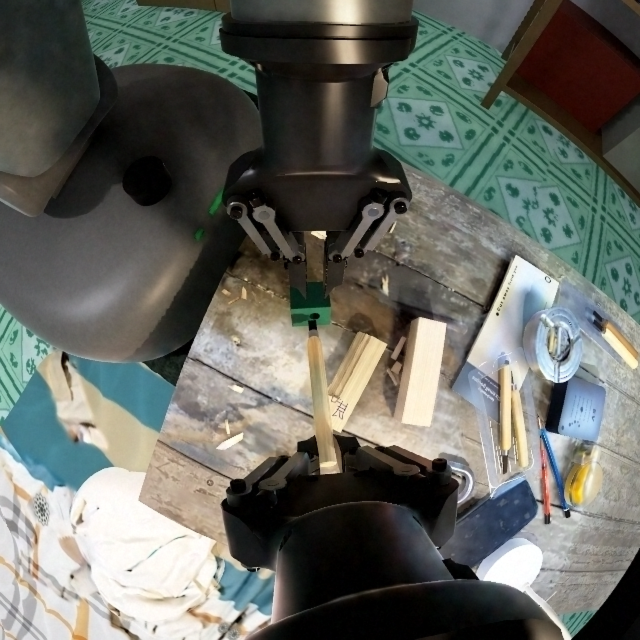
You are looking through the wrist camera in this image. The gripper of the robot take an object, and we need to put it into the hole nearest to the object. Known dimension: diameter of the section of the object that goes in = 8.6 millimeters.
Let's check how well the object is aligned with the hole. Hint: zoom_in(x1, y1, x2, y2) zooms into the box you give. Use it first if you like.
zoom_in(260, 260, 360, 360)
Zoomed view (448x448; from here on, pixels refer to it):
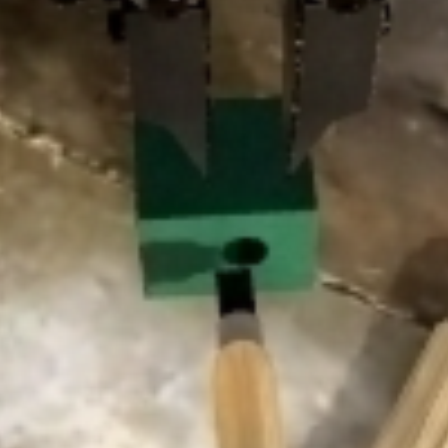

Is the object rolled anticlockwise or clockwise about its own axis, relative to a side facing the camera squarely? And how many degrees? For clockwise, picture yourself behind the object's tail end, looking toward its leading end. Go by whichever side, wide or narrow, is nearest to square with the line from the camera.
Can't tell exactly from this view: probably between 21° clockwise and 18° anticlockwise. I'd look again from closer, or from another side.

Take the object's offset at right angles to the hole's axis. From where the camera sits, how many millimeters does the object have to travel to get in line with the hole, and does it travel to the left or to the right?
2.6 mm, to the right

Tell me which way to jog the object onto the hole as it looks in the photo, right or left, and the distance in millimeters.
Right, 2.6 millimeters

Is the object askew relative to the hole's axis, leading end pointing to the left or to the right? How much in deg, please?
1° left

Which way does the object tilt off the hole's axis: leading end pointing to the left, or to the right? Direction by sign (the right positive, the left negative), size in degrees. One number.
-1
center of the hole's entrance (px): (244, 252)
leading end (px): (232, 269)
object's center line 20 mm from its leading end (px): (241, 351)
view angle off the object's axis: 51°
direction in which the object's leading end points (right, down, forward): [-0.10, -0.77, 0.63]
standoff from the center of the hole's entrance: 3.9 mm
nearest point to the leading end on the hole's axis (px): (246, 268)
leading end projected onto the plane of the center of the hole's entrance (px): (231, 253)
